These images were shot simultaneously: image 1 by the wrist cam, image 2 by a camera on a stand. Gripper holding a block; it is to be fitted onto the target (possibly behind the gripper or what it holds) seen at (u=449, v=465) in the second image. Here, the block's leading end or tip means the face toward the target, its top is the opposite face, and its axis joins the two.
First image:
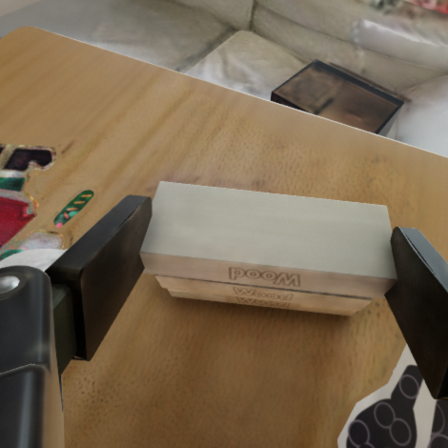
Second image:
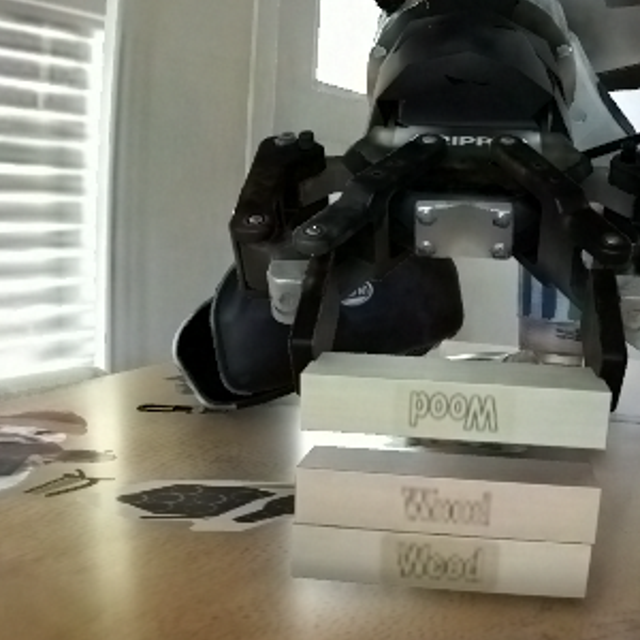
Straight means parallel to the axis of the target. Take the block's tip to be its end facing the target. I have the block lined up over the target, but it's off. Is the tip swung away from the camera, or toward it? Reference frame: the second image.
Away from the camera.

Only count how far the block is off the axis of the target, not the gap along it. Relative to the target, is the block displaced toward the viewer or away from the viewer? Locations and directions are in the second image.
Away from the viewer

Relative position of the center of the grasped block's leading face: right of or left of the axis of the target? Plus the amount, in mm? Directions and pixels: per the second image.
right, 0.4 mm

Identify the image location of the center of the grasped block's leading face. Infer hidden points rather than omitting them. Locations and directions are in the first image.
[267, 249]

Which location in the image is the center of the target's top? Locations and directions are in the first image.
[266, 253]

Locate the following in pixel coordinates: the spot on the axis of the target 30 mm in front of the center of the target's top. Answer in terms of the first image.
[274, 214]

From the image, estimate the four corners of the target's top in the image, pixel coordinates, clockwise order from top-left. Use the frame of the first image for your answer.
[172, 211], [367, 234], [374, 301], [152, 276]

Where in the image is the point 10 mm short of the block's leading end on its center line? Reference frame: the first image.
[269, 233]

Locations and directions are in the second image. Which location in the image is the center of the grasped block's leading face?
[454, 424]

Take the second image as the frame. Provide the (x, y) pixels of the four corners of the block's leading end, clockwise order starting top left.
[318, 402], [592, 419], [606, 450], [299, 430]

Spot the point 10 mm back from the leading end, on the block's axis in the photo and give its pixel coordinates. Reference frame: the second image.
[456, 386]

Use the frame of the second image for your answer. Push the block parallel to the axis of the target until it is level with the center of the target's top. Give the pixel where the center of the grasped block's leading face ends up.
[451, 462]

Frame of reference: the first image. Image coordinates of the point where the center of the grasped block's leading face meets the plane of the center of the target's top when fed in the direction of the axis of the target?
[265, 260]
